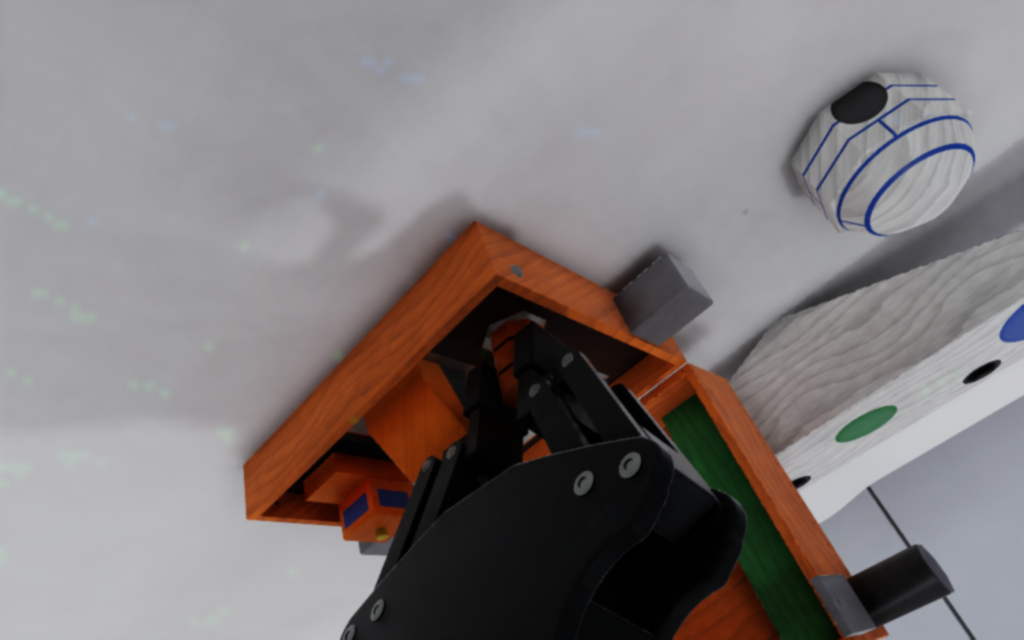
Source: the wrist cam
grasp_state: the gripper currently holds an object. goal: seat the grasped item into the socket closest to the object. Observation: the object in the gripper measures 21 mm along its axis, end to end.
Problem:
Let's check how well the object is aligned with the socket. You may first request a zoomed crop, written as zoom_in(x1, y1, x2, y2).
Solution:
zoom_in(450, 280, 570, 400)
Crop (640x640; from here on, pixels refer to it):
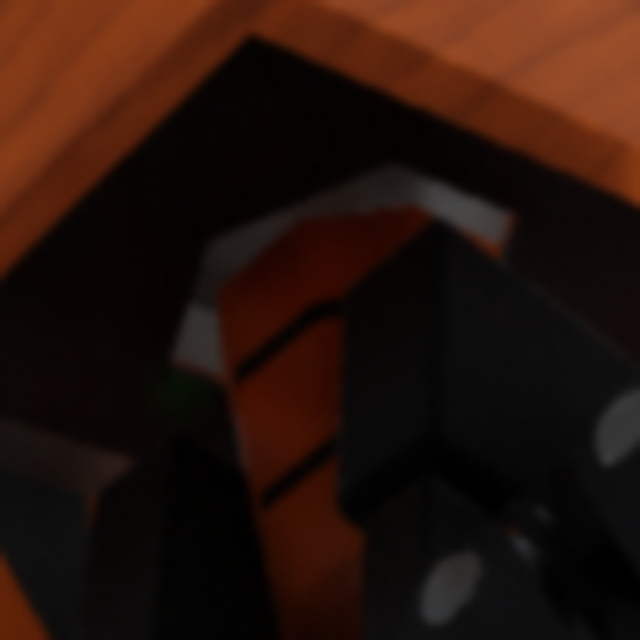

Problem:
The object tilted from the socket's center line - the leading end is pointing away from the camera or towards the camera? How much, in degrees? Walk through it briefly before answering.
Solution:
Leading end at [355, 295]
10 mm back along its center line: [391, 443]
If it were straight, that would be at [414, 441]
The difference has a component of 5.4 px towards the camera
At about 10.64 px/mm, that's 5.4 / 10.64 = 0.5 mm
Its tail end leans asin(0.5 / 10) = 3° that way, so its leading end points away from the camera
Final answer: Away, 3 deg

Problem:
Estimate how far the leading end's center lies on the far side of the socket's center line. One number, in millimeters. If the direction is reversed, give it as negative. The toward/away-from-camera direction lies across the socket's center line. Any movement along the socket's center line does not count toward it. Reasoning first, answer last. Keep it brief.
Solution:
Leading end at [355, 295], socket at [344, 294]
Gap along the axis ≈ 1.6 mm
Pushed straight in, it lands at [346, 272]
Its miss has a component of 18.9 px towards the camera
Scale that way ≈ 10.91 px/mm
Offset = 18.9 / 10.91 = 1.7 mm
Final answer: -1.7

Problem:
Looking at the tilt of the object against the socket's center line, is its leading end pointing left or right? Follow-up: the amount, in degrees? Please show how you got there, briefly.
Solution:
Leading end at [355, 295]
10 mm back along its center line: [391, 443]
If it were straight, that would be at [414, 441]
The difference has a component of 21.6 px left
At about 19.37 px/mm, that's 21.6 / 19.37 = 1.1 mm
Its tail end leans asin(1.1 / 10) = 6° that way, so its leading end points right
Final answer: Right, 6 deg
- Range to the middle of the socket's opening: 19.0 cm
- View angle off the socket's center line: 54 deg
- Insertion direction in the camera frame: [-0.30, -0.74, 0.60]
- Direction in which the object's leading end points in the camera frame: [-0.18, -0.75, 0.64]
